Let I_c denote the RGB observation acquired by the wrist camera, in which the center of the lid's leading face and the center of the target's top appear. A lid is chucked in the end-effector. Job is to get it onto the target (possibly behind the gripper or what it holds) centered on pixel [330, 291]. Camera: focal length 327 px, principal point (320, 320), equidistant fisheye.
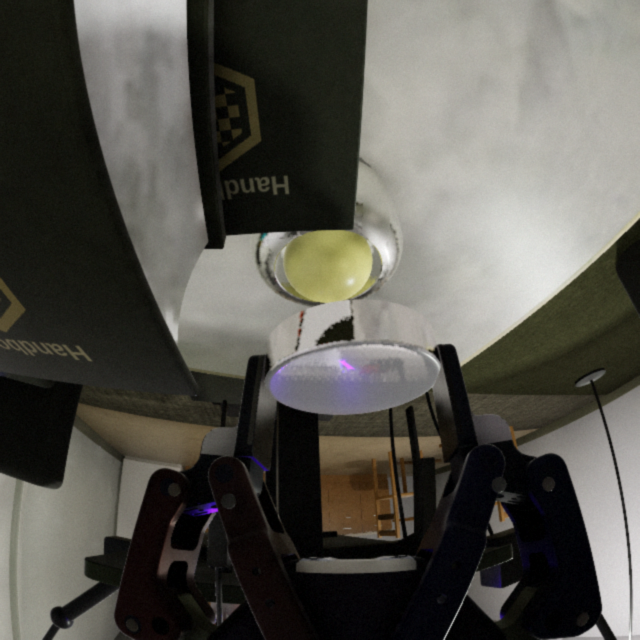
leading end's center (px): (351, 351)
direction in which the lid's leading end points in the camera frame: [-0.03, -0.82, 0.57]
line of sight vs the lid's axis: 61°
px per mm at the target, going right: 2.3
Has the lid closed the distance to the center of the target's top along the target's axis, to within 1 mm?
no
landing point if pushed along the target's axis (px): (344, 286)
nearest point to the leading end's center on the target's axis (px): (334, 356)
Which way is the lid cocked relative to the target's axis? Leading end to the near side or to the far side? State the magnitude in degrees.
0°
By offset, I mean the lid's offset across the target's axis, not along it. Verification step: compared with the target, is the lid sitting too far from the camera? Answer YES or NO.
NO
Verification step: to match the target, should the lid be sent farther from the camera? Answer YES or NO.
YES
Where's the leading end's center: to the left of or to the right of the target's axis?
right
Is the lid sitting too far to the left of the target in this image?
No
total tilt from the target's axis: 1°
